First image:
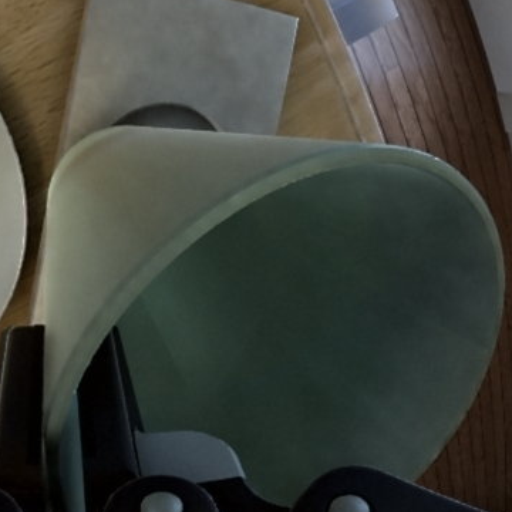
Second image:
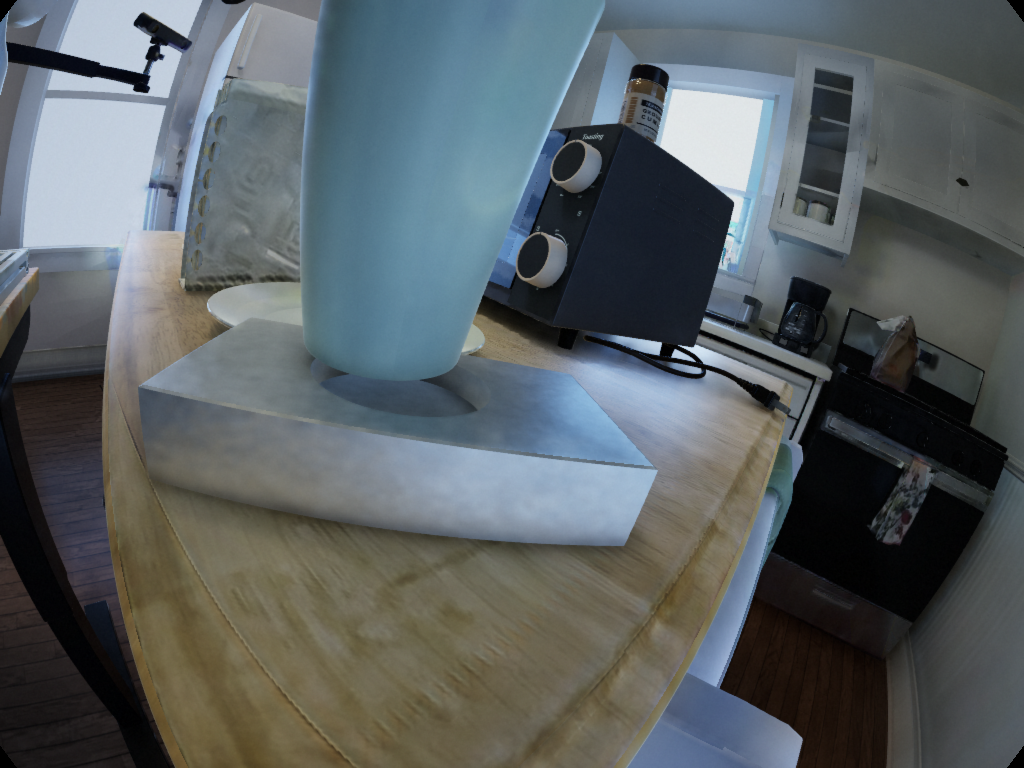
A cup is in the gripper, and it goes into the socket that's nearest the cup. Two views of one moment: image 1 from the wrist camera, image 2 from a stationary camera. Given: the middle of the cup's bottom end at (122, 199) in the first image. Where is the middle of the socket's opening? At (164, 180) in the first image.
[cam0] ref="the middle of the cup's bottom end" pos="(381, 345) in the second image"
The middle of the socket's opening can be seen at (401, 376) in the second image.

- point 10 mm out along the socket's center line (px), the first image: (171, 186)
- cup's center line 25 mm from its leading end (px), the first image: (141, 221)
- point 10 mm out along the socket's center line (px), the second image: (407, 345)
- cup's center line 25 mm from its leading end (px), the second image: (392, 274)
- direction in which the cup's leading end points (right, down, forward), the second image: [-0.24, 0.88, 0.40]
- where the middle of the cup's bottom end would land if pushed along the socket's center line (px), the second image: (379, 357)
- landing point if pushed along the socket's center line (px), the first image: (120, 196)
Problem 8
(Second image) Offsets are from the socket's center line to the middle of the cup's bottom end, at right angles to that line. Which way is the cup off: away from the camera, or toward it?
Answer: away
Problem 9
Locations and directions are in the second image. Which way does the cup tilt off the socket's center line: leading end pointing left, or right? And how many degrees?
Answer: 1.1 deg right
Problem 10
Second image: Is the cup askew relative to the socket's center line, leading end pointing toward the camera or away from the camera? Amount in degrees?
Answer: 6.1 deg away
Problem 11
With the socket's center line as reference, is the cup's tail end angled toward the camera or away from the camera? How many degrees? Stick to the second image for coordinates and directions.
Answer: 6.1 deg toward
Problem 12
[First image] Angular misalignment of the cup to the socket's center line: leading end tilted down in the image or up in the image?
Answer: up
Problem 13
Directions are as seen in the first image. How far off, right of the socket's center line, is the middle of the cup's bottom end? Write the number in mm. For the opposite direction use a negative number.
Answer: -16.6
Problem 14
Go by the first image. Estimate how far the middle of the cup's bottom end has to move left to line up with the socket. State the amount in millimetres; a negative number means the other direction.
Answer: -16.6
